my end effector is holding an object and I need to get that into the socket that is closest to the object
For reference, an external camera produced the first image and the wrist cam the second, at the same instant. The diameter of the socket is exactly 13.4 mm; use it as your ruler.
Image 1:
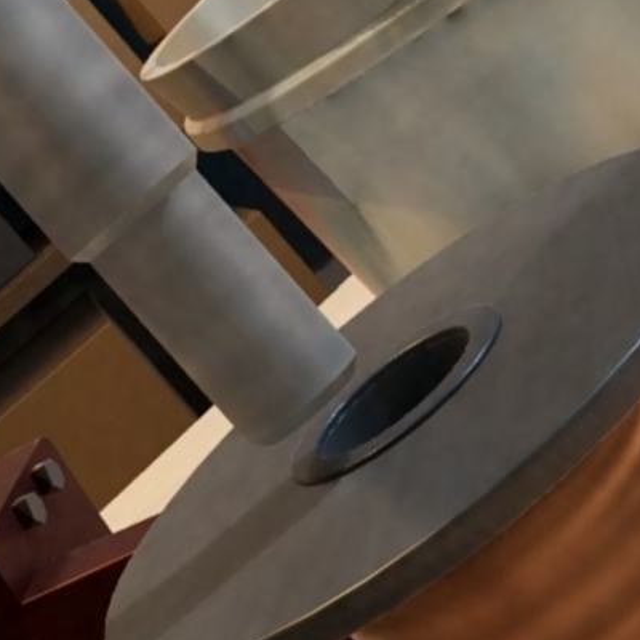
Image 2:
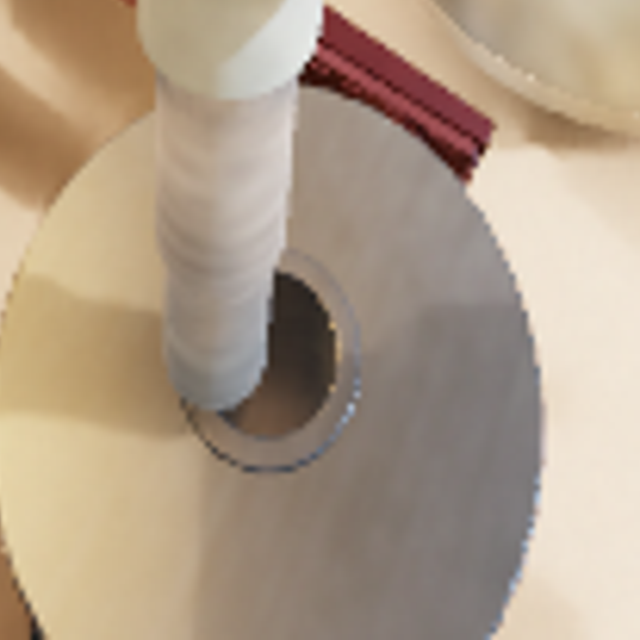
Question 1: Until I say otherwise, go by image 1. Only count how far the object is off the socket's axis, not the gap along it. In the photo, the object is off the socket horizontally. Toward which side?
The left side
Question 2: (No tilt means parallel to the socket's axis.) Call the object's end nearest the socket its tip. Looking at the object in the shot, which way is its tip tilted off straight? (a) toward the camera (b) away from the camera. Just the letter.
a
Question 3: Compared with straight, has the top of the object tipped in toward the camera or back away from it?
It has tipped 7 degrees back away from the camera.
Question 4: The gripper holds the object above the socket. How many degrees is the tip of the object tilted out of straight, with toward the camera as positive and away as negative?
+7°
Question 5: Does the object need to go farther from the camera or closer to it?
Farther from the camera, by 2.7 mm.
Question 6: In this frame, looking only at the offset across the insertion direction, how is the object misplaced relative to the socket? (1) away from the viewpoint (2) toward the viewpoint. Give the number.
2
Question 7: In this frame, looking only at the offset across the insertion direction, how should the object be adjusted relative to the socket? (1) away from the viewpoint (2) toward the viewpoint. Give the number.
1
